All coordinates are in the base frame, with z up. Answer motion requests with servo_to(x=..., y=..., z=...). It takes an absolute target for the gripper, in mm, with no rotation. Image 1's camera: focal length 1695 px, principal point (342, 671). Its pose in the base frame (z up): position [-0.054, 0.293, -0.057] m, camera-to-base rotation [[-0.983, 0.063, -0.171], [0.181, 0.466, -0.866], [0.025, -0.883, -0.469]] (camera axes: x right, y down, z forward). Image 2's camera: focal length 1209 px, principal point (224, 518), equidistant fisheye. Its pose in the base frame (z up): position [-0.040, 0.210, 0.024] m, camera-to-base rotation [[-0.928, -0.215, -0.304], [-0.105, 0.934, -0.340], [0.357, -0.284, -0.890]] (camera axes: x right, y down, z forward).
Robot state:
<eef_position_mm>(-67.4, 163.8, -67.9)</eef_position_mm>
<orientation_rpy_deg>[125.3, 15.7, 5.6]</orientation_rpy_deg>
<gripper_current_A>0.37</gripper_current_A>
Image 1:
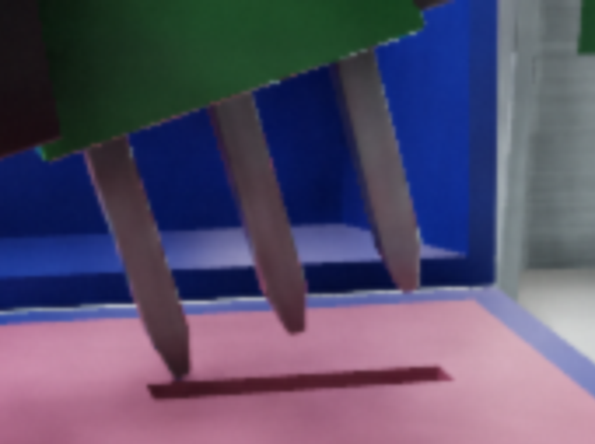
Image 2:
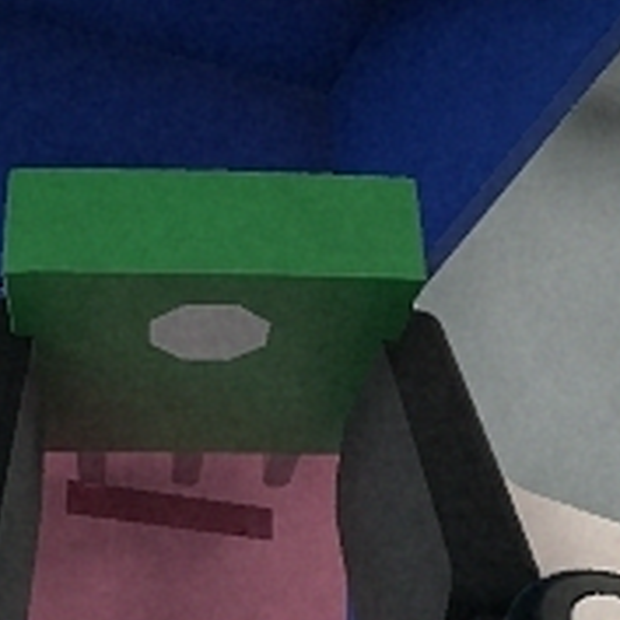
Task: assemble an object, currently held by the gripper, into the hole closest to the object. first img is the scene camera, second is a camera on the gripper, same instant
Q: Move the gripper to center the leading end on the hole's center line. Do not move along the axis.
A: servo_to(x=-67.5, y=166.0, z=-67.9)
